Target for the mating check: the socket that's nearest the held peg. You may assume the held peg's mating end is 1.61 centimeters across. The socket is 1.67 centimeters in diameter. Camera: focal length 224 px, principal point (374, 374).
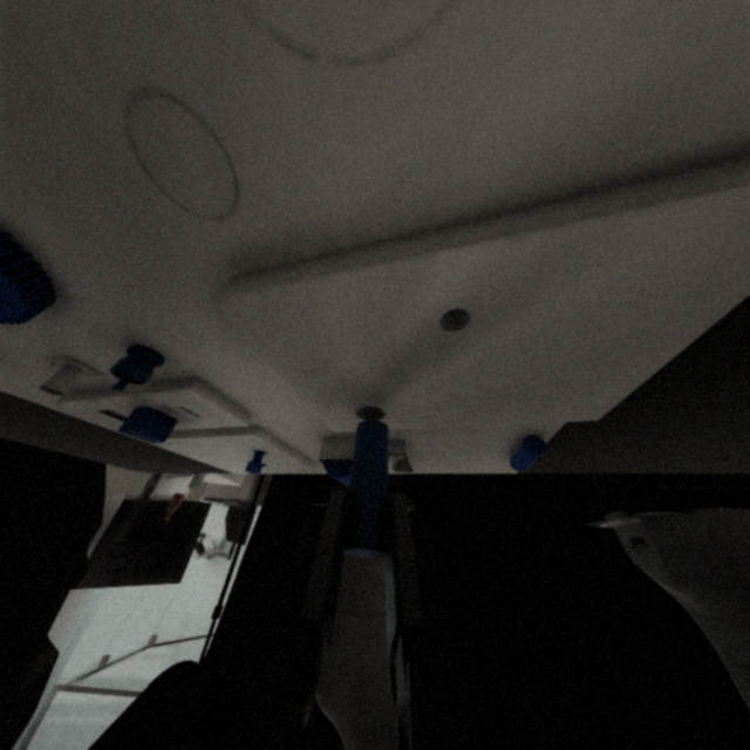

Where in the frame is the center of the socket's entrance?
(370, 414)

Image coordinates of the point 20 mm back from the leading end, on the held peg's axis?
(370, 467)

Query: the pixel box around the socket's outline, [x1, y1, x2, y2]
[355, 406, 385, 420]

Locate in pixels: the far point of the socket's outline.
(369, 420)

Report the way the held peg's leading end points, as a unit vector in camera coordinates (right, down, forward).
[0.04, -0.67, 0.74]

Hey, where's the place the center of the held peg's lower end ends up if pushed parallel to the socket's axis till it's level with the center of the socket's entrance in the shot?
(374, 407)

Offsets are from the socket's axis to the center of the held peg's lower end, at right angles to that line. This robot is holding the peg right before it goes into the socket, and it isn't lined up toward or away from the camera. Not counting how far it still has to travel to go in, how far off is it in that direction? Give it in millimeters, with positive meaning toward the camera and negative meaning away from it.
+8.5 mm

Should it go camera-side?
No.

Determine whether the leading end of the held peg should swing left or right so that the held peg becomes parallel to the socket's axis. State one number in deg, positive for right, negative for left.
0

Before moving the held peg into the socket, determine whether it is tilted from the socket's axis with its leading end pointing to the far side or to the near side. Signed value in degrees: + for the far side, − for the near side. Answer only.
11

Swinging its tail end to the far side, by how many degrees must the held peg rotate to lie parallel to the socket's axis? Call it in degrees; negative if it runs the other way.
11
